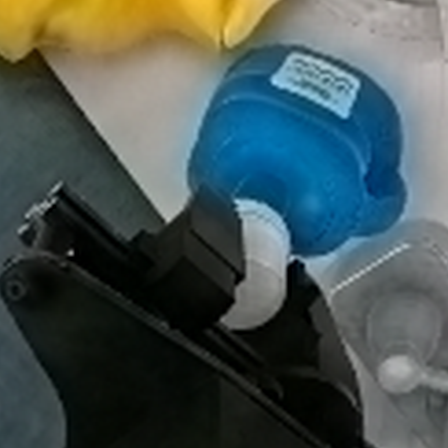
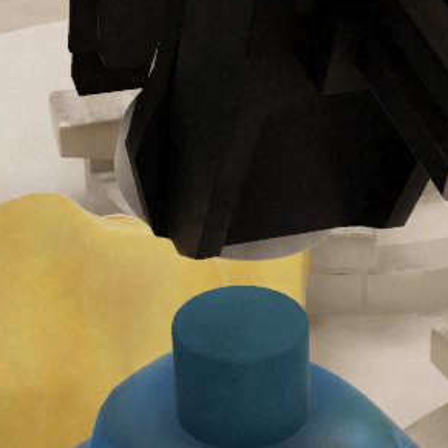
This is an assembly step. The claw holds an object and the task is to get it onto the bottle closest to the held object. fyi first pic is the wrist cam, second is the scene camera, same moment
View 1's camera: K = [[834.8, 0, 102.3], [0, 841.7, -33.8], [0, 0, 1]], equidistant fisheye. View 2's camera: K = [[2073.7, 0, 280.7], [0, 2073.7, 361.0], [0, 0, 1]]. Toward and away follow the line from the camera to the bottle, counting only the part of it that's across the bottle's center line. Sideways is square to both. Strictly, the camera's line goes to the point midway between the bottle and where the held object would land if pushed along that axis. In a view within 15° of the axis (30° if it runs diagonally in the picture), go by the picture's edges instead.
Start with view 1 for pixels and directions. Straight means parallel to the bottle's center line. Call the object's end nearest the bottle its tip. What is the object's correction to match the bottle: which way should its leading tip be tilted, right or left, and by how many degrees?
Right, 16.2 degrees

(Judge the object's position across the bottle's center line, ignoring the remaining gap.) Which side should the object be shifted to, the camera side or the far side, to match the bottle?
The camera side, 0.9 mm.

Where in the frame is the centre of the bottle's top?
(254, 213)

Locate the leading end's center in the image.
(238, 243)

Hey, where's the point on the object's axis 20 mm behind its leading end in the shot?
(241, 286)

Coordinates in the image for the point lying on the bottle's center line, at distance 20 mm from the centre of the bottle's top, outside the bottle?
(237, 242)

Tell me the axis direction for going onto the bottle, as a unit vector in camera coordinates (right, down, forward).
[0.37, -0.08, 0.93]

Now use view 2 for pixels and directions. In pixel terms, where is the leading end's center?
(230, 181)

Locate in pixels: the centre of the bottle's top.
(240, 320)

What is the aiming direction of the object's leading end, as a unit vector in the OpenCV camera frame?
[-0.19, 0.68, 0.71]

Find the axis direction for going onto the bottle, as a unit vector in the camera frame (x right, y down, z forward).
[0.02, 0.82, 0.58]

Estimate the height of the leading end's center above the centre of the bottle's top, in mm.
18.4 mm

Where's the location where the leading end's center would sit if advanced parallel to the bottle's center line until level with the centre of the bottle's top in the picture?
(235, 324)

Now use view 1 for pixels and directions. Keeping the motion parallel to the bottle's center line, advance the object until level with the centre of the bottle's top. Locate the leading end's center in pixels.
(253, 216)
